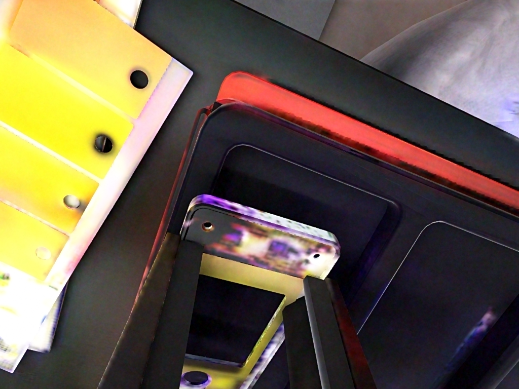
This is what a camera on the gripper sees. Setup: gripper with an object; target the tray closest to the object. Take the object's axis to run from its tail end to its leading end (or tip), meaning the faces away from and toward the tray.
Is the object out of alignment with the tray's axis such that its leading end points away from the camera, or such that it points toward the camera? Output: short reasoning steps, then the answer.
Leading end at [222, 316]
10 mm back along its center line: [220, 338]
If it were straight, that would be at [220, 335]
The difference has a component of 3.7 px away from the camera
At about 2.11 px/mm, that's 3.7 / 2.11 = 1.8 mm
Its tail end leans asin(1.8 / 10) = 10° that way, so its leading end points toward the camera
So: toward
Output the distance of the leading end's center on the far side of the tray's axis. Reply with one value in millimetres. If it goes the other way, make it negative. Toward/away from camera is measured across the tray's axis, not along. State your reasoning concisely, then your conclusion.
Leading end at [222, 316], tray at [253, 323]
Gap along the axis ≈ 10.6 mm
Pushed straight in, it lands at [223, 299]
Its miss has a component of 24.6 px toward the camera
Scale that way ≈ 1.83 px/mm
Offset = 24.6 / 1.83 = 13.4 mm
So: -13.4
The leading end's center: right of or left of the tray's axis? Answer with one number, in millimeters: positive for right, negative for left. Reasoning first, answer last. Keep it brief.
Leading end at [222, 316], tray at [253, 323]
Gap along the axis ≈ 10.6 mm
Pushed straight in, it lands at [223, 299]
Its miss has a component of 30.0 px left
Scale that way ≈ 2.25 px/mm
Offset = 30.0 / 2.25 = 13.3 mm
So: -13.3
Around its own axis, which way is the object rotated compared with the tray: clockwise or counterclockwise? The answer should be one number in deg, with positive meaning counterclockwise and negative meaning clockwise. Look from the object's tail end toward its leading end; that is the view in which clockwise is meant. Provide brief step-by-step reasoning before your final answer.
Across its leading end, its midline runs from [156, 302] to [281, 328]
Matched to the tray, that would run from [156, 301] to [281, 329]
So it's rolled about 1° counterclockwise
So: 1
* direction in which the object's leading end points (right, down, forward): [-0.06, -0.49, 0.87]
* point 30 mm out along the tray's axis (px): [256, 384]
